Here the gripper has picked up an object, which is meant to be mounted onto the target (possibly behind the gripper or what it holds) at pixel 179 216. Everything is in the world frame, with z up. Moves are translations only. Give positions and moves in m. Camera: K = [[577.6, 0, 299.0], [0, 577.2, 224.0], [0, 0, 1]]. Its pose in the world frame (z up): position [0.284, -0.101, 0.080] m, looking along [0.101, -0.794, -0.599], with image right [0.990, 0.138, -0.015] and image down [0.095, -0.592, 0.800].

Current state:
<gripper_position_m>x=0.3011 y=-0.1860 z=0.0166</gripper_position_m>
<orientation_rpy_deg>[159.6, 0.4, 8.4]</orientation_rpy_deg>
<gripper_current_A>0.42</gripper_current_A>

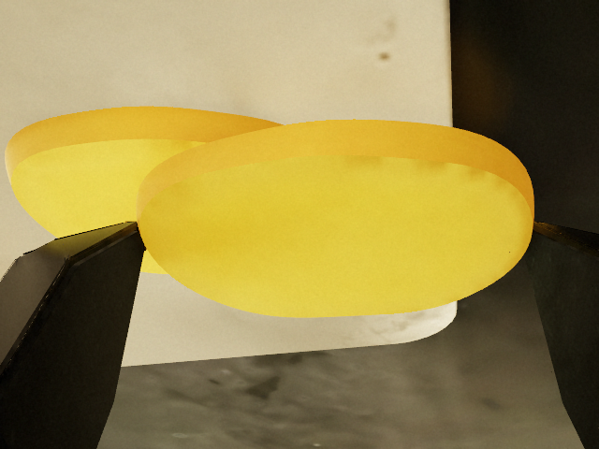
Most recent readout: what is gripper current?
0.42 A
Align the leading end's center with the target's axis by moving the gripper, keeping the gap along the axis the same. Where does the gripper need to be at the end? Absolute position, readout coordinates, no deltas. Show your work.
Now at x=0.3011 y=-0.1860 z=0.0166
Move by x=-0.0296 y=-0.0090 z=0.0000
x: 0.3011 - 0.0296 = 0.2715
y: -0.1860 - 0.0090 = -0.1950
z: 0.0166 + 0.0000 = 0.0166
=> x=0.2715 y=-0.1950 z=0.0166
